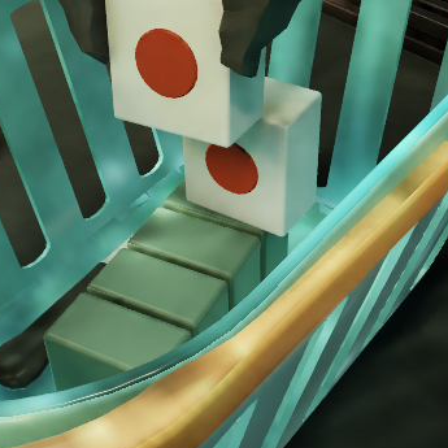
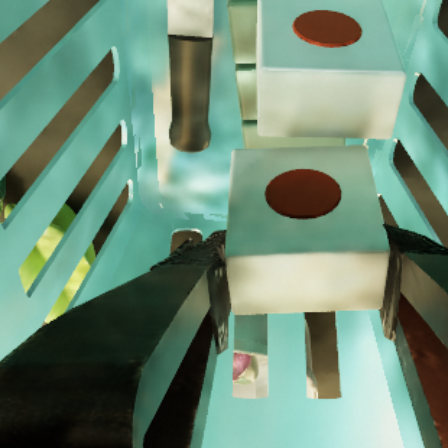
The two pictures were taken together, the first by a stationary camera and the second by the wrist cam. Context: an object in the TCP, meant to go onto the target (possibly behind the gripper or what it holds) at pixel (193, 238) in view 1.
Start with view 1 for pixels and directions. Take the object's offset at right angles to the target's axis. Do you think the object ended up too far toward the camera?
No

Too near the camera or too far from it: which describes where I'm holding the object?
Too far from it.

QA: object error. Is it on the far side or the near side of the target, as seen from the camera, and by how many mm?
Far side, 1.9 mm

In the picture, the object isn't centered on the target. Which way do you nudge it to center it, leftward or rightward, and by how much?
Leftward, 0.8 mm

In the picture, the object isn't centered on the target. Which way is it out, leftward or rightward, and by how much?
Rightward, 0.8 mm

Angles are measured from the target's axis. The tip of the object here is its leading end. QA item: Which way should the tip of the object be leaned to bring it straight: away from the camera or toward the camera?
The tip should be leaned 4° away from the camera.

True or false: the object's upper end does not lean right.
false

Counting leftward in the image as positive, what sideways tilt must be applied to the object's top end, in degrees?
2°
